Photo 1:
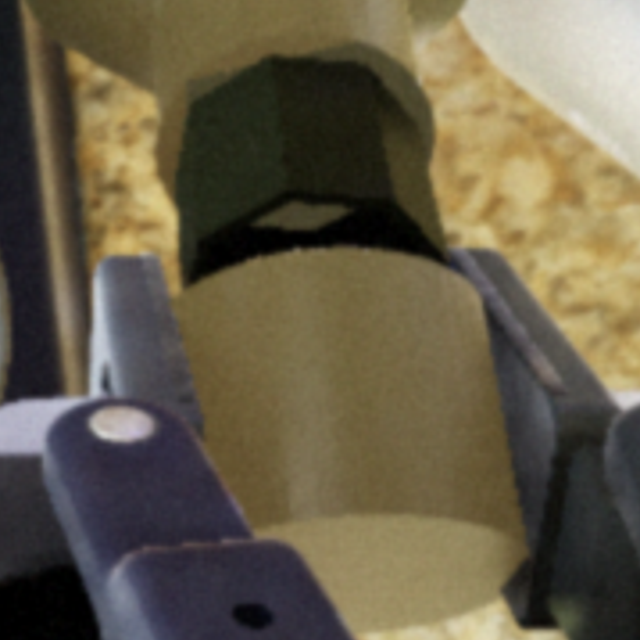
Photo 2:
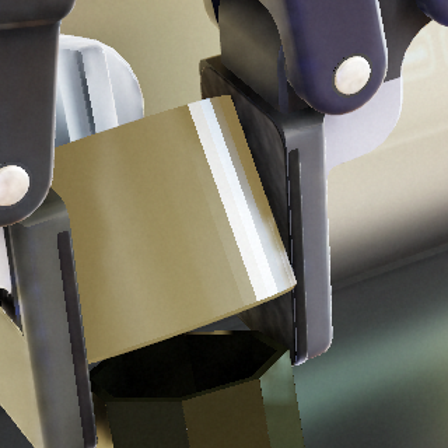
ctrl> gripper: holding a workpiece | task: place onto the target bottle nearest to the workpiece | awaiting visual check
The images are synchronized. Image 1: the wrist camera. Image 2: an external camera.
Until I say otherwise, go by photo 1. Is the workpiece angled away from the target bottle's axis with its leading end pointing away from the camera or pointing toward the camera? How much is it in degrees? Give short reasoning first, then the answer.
If it were straight, the workpiece would be seen about 45° from end-on
It's seen about 62° from end-on
Its tail end leans 62 - 45 = 17° away from the camera, so its leading end points toward the camera
Answer: toward, 17°
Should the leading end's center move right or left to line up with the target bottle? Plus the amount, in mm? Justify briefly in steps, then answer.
Leading end at [313, 328], target bottle at [313, 290]
Gap along the axis ≈ 4.6 mm
Pushed straight on, it lands at [308, 295]
Its miss has a component of 5.2 px left
Scale that way ≈ 10.24 px/mm
Offset = 5.2 / 10.24 = 0.5 mm
Answer: right, 0.5 mm
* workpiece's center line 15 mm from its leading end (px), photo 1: [330, 471]
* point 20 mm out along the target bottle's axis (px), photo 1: [334, 442]
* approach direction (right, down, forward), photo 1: [0.06, -0.66, 0.75]
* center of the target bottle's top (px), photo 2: [184, 364]
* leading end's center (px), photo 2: [178, 328]
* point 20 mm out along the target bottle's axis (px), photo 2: [157, 213]
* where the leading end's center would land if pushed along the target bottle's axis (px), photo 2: [184, 362]
